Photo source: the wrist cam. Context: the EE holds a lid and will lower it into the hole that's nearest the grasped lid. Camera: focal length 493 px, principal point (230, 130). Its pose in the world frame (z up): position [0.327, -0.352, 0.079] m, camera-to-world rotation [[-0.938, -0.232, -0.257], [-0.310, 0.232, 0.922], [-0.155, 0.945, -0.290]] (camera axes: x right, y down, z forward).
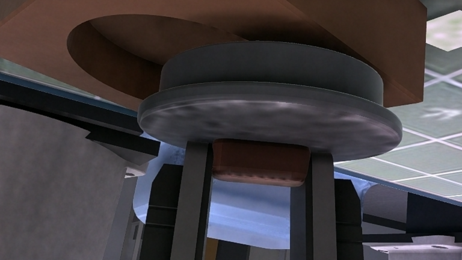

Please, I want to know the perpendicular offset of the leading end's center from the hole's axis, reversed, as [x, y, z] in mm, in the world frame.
[18.5, 20.8, 0.0]

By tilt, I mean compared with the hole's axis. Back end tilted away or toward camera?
away

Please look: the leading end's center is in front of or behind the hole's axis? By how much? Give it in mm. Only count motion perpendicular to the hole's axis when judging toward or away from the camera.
In front, 16 mm

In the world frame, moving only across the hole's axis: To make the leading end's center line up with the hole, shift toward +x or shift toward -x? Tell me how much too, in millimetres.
+x, 18 mm

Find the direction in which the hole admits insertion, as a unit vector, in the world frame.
[0.00, 0.00, -1.00]

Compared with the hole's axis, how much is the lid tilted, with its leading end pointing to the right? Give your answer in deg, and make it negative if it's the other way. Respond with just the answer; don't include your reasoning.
-4

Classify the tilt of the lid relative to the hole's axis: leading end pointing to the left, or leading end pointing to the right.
Left

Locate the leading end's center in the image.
(270, 84)

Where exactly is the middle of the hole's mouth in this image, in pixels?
(180, 73)

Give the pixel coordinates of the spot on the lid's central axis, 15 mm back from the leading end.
(265, 146)

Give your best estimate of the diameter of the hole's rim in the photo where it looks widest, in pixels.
230 px

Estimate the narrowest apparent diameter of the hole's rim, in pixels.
88 px

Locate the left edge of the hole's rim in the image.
(69, 54)

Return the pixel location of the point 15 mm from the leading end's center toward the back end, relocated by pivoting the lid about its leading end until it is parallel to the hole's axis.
(261, 144)

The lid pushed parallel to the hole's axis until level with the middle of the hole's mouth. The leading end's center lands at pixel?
(272, 65)

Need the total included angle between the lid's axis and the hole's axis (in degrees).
5 degrees
